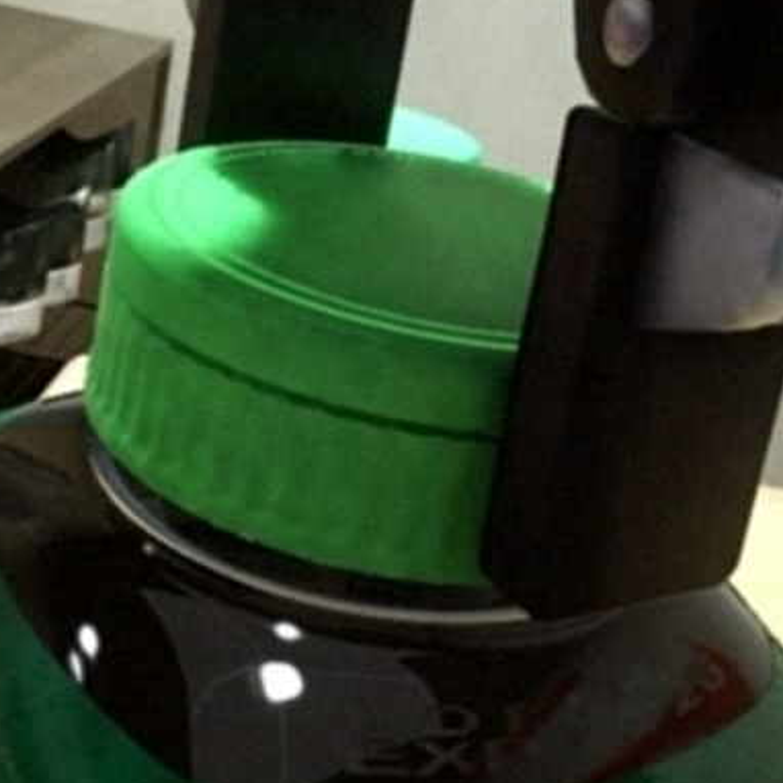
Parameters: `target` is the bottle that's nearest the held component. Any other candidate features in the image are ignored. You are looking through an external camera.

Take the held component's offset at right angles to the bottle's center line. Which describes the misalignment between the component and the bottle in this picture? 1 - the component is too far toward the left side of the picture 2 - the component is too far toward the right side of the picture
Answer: 2

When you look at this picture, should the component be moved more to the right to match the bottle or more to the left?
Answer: left

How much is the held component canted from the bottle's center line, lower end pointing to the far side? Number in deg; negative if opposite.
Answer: 0
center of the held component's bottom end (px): [406, 415]
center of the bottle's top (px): [393, 431]
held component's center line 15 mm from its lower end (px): [436, 269]
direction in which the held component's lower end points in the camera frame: [-0.21, 0.93, 0.29]
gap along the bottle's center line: 1.6 mm
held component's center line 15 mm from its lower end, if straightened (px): [435, 269]
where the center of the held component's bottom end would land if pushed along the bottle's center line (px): [403, 430]
